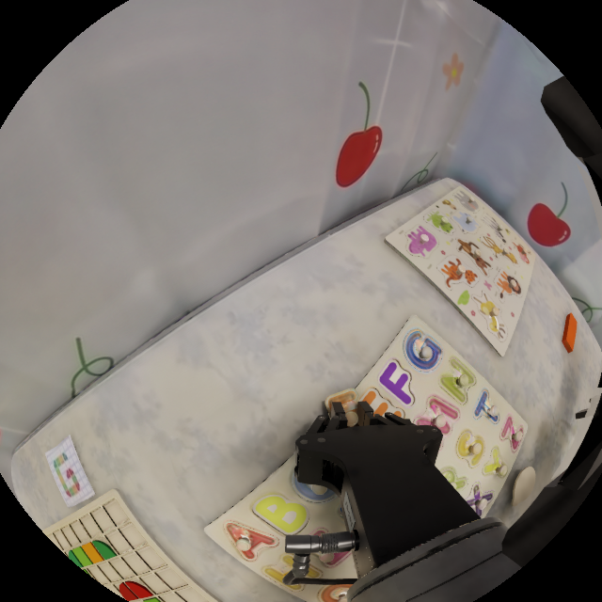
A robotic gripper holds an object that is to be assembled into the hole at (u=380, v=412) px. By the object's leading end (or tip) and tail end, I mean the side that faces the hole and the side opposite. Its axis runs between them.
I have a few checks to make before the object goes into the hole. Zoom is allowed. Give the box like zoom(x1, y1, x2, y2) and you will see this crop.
zoom(240, 310, 420, 490)
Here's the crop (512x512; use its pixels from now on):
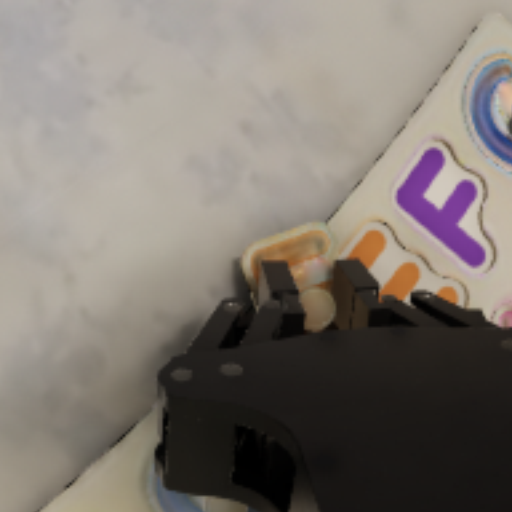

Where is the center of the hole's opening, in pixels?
(398, 291)

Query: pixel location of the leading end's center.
(308, 302)

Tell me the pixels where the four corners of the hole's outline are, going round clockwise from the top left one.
(371, 210), (476, 292), (423, 371), (313, 287)

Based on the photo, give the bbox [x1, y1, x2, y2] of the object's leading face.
[233, 215, 382, 391]

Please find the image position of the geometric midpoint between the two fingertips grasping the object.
(308, 288)

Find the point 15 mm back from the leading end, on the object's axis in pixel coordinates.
(320, 297)

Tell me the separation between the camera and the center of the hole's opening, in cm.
22.5 cm

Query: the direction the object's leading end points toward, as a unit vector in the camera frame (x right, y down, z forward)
[-0.04, 0.54, 0.84]

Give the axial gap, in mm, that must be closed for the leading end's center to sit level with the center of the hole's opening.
6 mm

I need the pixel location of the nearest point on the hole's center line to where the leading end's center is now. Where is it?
(405, 290)

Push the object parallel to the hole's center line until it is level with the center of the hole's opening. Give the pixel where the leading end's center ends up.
(303, 302)

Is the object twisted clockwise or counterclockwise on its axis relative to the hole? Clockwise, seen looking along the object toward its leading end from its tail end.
clockwise

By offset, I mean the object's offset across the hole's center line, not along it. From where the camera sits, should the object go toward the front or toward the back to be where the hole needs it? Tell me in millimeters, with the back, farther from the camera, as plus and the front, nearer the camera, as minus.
+31 mm

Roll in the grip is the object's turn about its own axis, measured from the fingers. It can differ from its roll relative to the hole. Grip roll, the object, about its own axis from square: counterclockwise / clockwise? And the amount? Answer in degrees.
counterclockwise, 20.3°

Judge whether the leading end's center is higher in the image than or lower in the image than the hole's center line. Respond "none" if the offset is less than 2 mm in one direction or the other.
none

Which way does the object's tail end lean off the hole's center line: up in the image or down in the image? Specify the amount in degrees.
up, 4.4°

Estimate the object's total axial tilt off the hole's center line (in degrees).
4.5°
